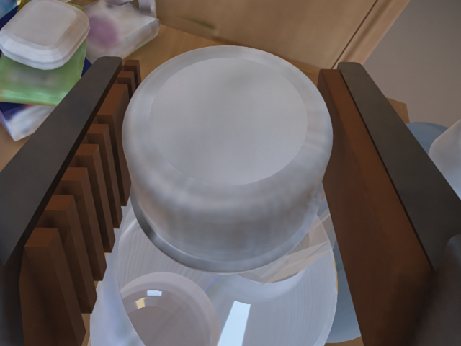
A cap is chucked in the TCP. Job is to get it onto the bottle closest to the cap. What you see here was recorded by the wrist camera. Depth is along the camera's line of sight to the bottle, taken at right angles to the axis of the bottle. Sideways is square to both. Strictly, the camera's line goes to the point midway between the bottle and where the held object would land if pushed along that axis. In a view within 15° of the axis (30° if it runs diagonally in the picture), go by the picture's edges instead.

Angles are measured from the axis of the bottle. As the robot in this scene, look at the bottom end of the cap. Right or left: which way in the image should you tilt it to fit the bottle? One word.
left

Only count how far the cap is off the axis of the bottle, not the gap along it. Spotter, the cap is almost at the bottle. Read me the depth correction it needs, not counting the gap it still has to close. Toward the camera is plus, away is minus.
-7.9 mm

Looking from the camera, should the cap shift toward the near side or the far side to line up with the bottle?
Far side

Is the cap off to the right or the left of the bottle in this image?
The left
